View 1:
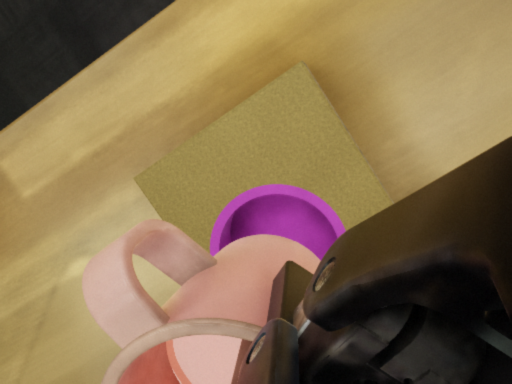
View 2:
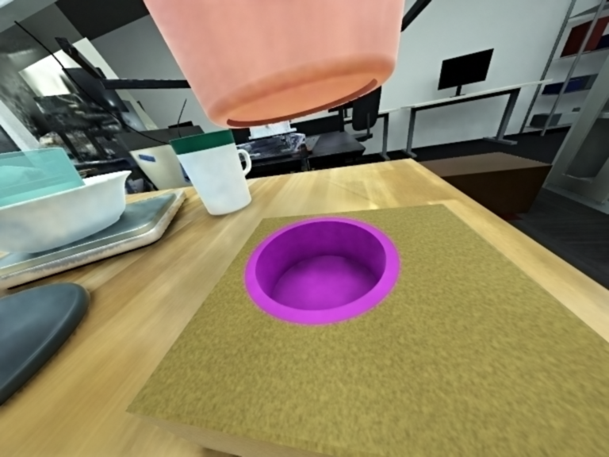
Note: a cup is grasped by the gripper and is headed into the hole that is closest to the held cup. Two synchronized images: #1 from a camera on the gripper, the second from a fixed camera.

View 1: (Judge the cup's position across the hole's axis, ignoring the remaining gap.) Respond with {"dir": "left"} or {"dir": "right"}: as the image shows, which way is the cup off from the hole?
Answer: {"dir": "right"}

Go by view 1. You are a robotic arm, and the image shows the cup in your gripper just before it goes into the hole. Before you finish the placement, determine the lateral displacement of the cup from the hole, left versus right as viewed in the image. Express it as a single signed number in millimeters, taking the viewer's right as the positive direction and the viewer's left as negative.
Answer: +1 mm

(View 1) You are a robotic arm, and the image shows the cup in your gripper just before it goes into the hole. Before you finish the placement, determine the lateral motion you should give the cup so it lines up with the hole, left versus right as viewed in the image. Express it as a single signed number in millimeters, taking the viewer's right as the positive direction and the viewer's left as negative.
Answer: -1 mm

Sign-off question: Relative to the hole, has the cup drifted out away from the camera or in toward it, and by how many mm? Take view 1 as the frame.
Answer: In toward the camera, 6 mm

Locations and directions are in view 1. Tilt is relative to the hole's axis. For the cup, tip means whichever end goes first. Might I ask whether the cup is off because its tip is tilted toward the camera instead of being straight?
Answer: Yes

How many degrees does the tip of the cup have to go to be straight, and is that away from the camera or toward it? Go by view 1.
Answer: 6°, away from the camera
